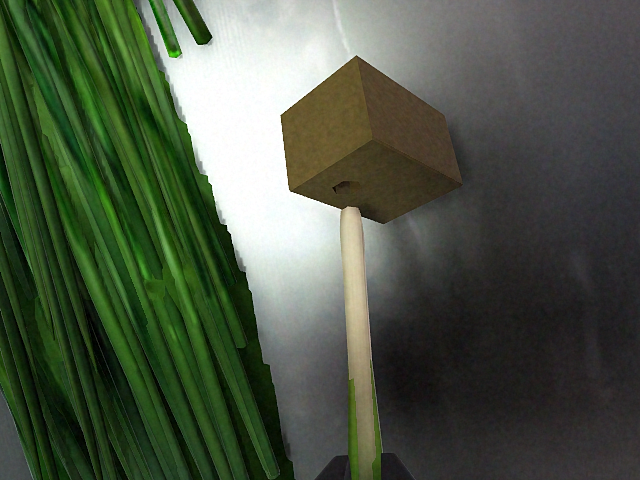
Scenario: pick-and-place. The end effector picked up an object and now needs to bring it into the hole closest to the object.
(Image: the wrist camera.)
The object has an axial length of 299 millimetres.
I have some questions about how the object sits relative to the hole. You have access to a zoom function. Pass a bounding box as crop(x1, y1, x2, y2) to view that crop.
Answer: crop(300, 150, 460, 310)
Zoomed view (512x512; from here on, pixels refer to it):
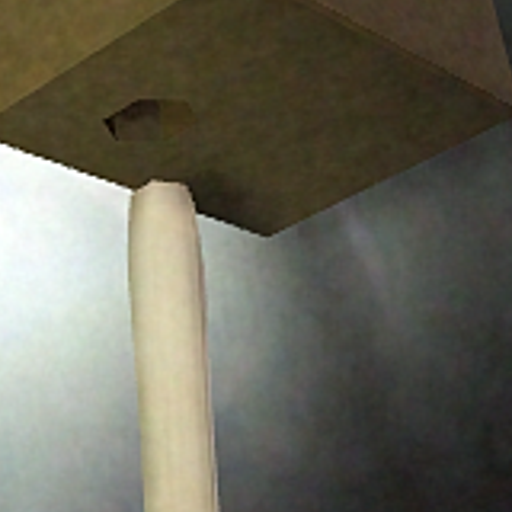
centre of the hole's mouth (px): (151, 121)
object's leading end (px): (161, 188)
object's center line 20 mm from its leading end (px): (173, 377)
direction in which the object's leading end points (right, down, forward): [-0.02, -0.83, 0.55]
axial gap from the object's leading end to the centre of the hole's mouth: 7.1 mm
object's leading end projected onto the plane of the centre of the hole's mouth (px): (149, 120)
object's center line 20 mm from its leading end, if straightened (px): (195, 393)

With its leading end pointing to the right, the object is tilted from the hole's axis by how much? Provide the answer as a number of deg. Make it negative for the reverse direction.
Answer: 4.5

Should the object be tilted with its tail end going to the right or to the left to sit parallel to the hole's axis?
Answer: right

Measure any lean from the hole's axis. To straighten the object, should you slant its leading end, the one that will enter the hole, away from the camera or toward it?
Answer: toward

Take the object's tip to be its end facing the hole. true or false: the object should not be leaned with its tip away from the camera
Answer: true

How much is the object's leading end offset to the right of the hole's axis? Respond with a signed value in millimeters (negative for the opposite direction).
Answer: -0.1
